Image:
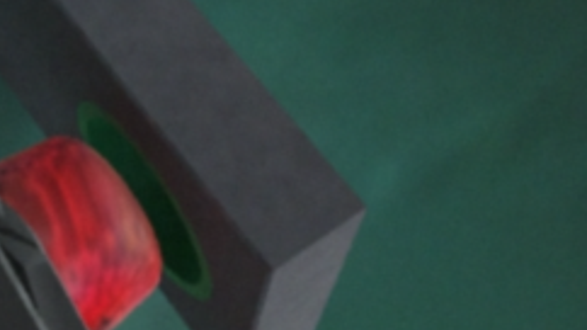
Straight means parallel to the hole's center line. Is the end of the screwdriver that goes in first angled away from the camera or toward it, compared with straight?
away
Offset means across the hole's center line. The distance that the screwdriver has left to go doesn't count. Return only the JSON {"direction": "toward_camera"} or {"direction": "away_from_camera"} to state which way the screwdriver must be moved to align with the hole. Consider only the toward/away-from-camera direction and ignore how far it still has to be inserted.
{"direction": "away_from_camera"}
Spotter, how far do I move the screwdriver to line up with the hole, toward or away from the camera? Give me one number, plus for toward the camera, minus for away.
-14.7 mm
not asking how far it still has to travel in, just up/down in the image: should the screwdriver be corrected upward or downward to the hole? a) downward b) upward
a
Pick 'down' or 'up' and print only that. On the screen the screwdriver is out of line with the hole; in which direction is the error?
up
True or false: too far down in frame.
False
